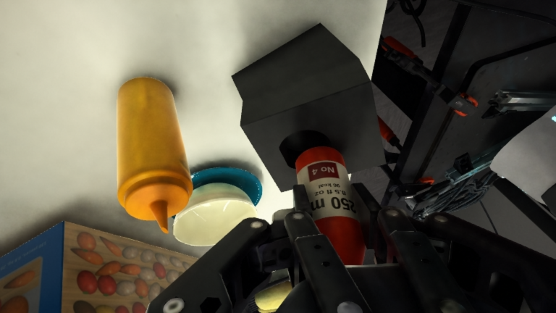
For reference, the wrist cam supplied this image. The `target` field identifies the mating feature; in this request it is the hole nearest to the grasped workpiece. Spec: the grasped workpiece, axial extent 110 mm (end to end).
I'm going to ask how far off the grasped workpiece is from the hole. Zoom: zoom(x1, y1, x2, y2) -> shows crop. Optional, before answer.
zoom(200, 120, 390, 310)
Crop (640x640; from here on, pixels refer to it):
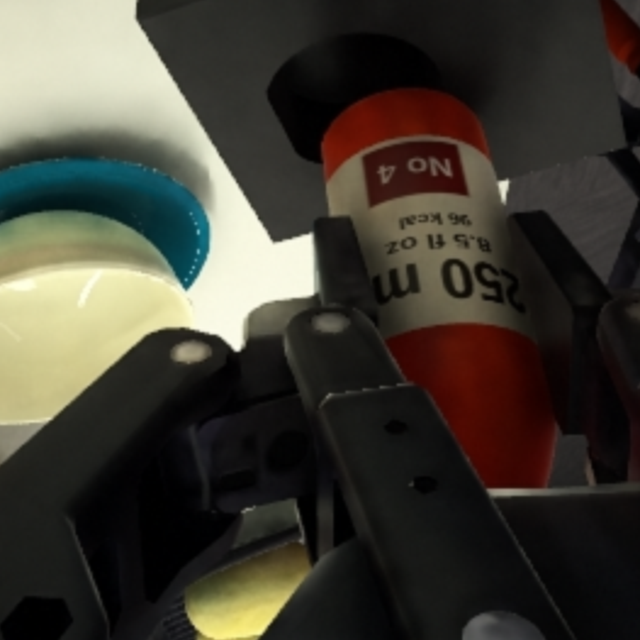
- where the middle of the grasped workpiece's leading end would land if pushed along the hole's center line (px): [396, 127]
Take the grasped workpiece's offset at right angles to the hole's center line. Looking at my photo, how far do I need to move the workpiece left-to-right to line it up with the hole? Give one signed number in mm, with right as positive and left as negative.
-7.7 mm
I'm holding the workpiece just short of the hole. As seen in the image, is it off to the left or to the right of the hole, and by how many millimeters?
To the right, 7.7 mm
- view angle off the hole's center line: 43 degrees
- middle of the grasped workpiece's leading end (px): [398, 137]
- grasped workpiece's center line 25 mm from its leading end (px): [418, 237]
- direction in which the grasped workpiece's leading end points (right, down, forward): [-0.05, -0.72, 0.69]
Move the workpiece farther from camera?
No
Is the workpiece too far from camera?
Yes
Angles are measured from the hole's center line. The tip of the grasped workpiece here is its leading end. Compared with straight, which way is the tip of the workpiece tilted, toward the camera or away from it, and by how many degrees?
Toward the camera, 3°
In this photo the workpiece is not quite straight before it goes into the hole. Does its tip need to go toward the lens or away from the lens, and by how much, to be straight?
Away from the lens, 3°
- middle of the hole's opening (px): [354, 104]
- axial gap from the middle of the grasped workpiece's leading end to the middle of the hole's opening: 0.31 cm
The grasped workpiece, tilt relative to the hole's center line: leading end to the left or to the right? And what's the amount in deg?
1 degree left
